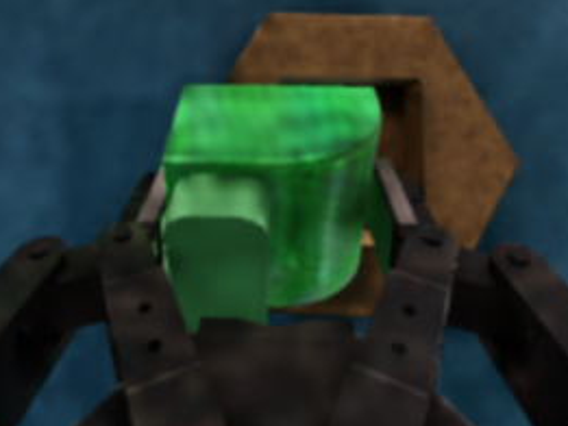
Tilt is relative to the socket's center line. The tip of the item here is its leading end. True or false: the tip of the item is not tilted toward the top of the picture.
False
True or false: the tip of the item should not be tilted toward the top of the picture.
True
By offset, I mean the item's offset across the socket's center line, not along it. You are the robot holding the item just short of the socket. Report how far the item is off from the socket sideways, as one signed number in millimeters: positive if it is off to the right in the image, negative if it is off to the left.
-30 mm
